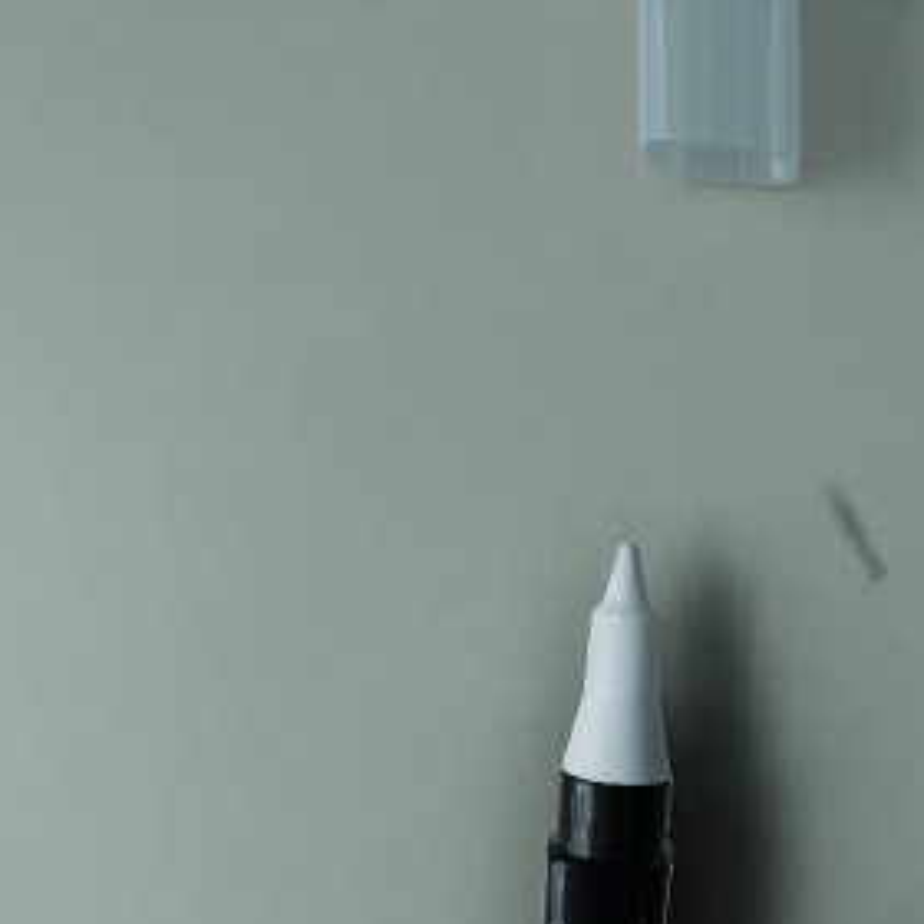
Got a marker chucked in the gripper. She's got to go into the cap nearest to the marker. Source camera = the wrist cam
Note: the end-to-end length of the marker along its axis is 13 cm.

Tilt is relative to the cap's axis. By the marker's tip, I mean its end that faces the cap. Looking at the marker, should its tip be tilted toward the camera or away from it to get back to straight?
toward

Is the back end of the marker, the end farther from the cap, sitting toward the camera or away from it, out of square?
Toward the camera

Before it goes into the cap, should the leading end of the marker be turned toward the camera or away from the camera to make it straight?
toward

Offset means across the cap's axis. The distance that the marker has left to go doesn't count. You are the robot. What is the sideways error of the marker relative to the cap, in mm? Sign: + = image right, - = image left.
-5.1 mm

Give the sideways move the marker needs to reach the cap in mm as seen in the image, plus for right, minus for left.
+5.1 mm

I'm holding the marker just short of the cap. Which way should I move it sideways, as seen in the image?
Right.
